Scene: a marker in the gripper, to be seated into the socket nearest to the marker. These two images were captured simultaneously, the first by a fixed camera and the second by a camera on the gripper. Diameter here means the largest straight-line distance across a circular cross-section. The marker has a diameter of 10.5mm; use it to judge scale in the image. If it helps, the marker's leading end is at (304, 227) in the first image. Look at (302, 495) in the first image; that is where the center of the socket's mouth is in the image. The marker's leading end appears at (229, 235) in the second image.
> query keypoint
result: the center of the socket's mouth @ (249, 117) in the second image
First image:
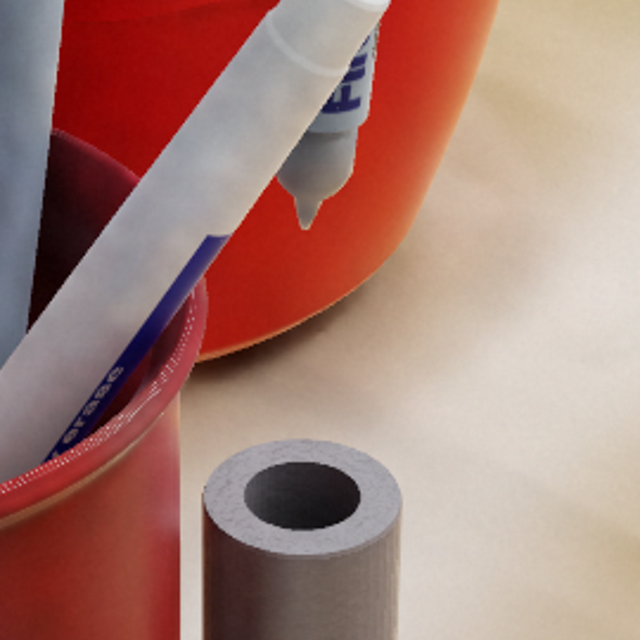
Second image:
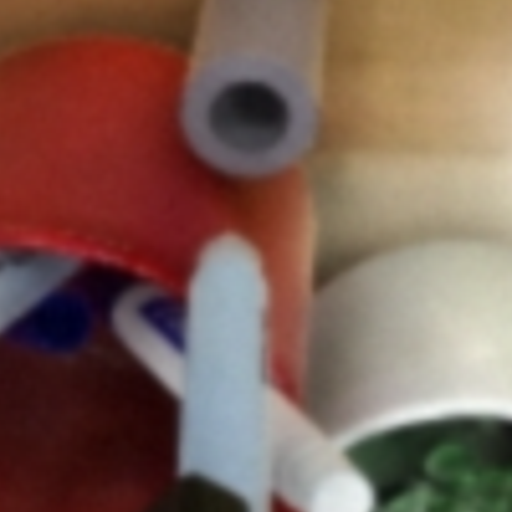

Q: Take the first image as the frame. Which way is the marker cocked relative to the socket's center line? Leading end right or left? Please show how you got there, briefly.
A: Leading end at (304, 227)
10 mm back along its center line: (314, 147)
If it were straight, that would be at (306, 146)
The difference has a component of 7.9 px right
At about 9.51 px/mm, that's 7.9 / 9.51 = 0.8 mm
Its back end leans asin(0.8 / 10) = 5° that way, so its leading end points left
So: Left
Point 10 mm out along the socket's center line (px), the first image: (303, 421)
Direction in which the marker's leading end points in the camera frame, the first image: [-0.10, 0.84, 0.53]
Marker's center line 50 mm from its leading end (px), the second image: (224, 458)
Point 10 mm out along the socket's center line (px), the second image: (244, 148)
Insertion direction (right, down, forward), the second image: [0.08, -0.57, 0.82]
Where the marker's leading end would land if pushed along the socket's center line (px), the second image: (247, 118)
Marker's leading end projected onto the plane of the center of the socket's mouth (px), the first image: (300, 494)

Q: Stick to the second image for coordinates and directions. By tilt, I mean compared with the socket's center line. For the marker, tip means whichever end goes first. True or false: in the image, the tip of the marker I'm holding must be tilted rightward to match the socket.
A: True

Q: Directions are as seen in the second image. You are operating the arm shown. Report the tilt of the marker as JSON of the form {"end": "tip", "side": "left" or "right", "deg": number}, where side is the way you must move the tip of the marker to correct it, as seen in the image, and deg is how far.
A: {"end": "tip", "side": "right", "deg": 4}
